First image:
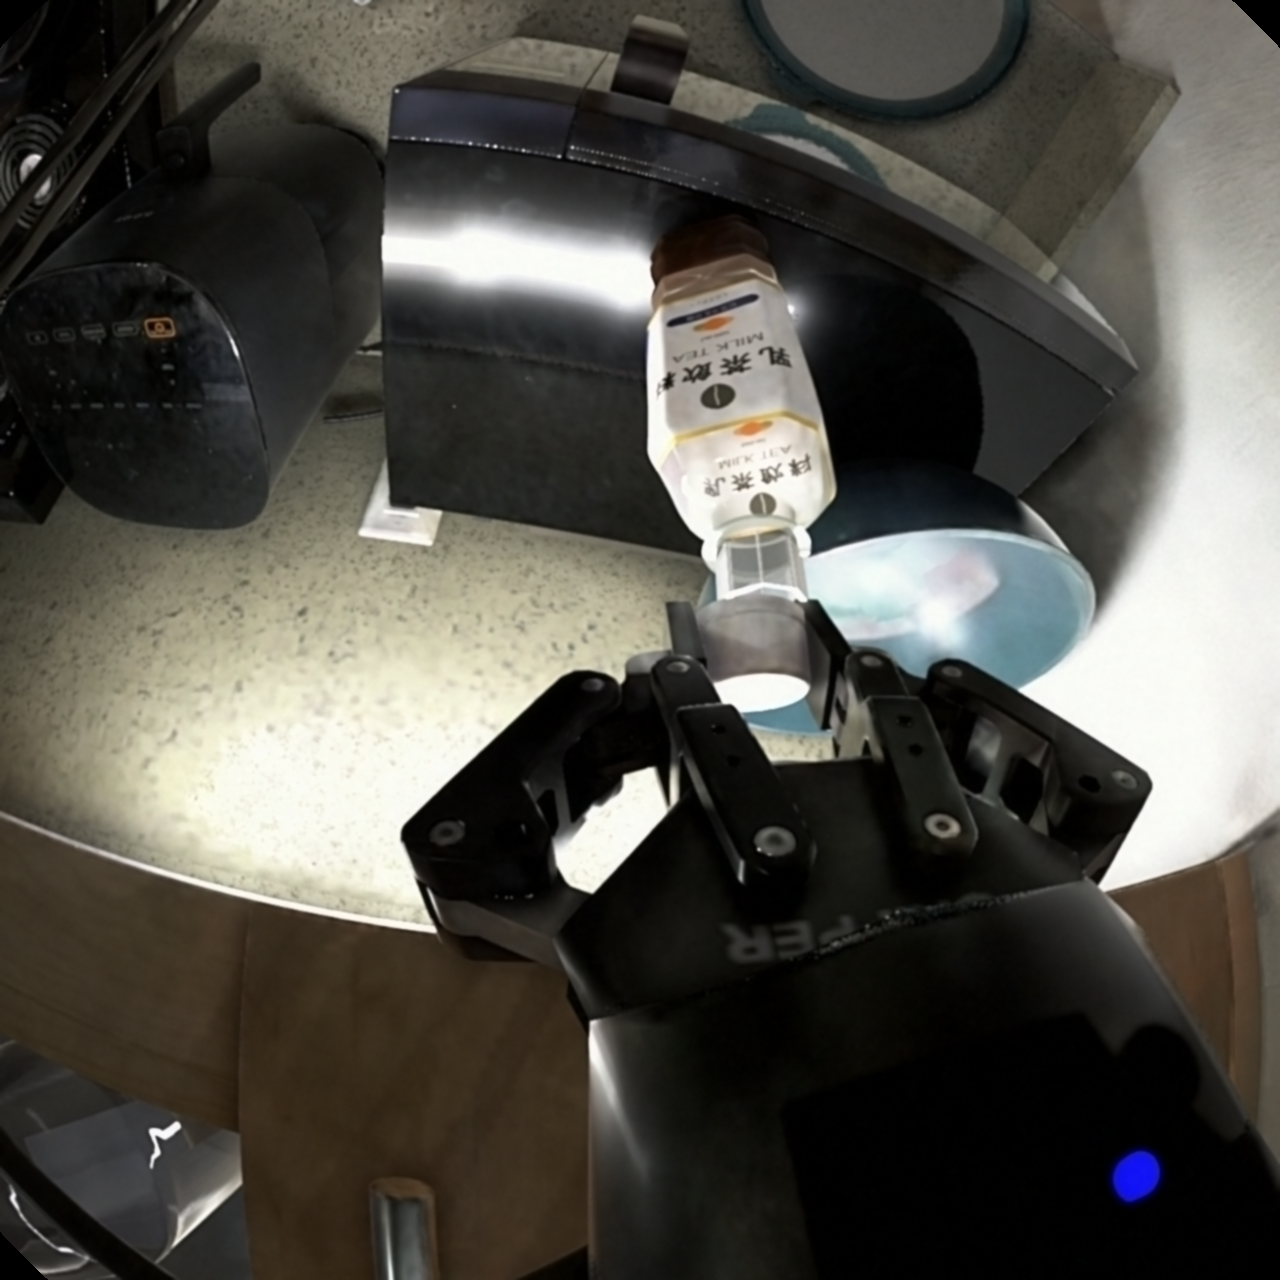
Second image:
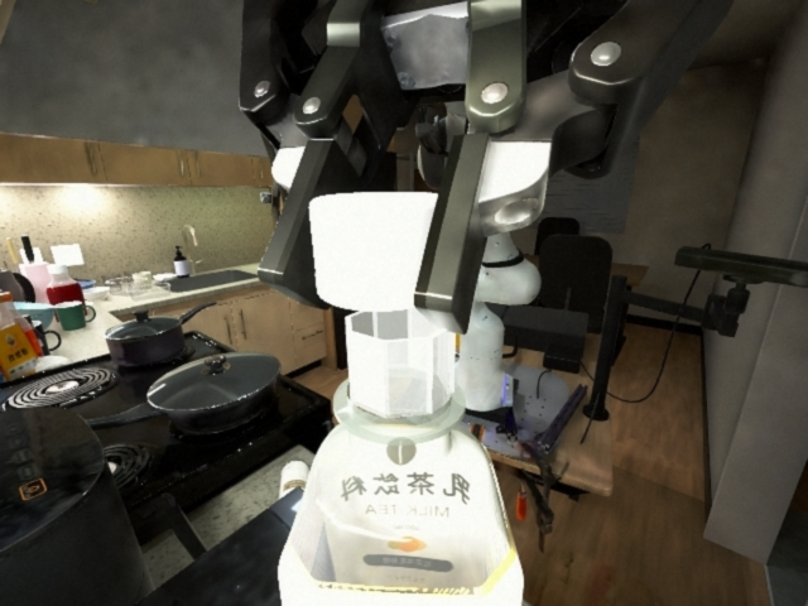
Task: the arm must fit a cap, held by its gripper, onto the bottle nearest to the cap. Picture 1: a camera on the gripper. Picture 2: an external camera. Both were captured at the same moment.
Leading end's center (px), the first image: (747, 619)
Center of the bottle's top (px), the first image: (764, 609)
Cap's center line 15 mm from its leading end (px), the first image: (751, 670)
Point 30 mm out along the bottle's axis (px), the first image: (772, 705)
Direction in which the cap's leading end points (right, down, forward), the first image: [-0.02, -0.92, 0.38]
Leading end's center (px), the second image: (383, 288)
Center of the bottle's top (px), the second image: (398, 320)
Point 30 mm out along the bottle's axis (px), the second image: (396, 185)
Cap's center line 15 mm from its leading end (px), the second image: (379, 227)
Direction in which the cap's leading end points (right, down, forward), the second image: [0.03, 0.91, 0.41]
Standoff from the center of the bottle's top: 6.1 mm
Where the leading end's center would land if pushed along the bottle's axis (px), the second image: (383, 311)
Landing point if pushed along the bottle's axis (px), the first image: (745, 600)
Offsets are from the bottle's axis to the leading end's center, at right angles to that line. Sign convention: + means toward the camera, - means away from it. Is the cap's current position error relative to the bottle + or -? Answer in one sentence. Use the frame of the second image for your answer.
The error is -.
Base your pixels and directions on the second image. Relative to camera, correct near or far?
Near
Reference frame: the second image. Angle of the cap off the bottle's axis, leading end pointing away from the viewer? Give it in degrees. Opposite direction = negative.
7
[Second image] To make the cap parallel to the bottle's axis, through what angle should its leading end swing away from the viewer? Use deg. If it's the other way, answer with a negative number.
-7
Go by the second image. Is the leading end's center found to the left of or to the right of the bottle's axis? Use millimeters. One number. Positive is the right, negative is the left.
-3.5
